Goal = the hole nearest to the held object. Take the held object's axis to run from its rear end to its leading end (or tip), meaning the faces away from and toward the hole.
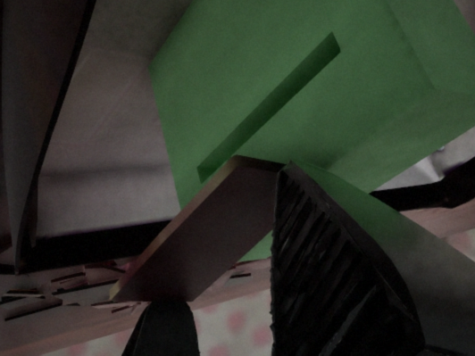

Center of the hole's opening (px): (256, 119)
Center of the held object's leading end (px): (250, 246)
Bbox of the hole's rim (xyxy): [196, 31, 341, 184]
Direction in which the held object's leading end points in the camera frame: [0.83, 0.21, 0.52]
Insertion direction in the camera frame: [0.83, 0.07, 0.55]
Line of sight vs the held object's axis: 53 degrees
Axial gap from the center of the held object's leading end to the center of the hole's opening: 1.7 mm
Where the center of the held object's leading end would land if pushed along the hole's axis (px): (255, 245)

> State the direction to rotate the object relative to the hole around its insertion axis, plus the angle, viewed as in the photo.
clockwise, 7°

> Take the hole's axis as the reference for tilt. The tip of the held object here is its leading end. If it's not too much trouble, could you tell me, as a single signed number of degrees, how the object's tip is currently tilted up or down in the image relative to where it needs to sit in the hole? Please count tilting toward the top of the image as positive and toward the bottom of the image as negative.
-8°

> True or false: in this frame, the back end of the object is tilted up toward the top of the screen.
True

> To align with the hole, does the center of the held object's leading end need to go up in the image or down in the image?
Up

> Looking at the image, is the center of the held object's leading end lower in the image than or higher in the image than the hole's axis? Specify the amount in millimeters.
Lower, 30.6 mm
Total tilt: 8 degrees
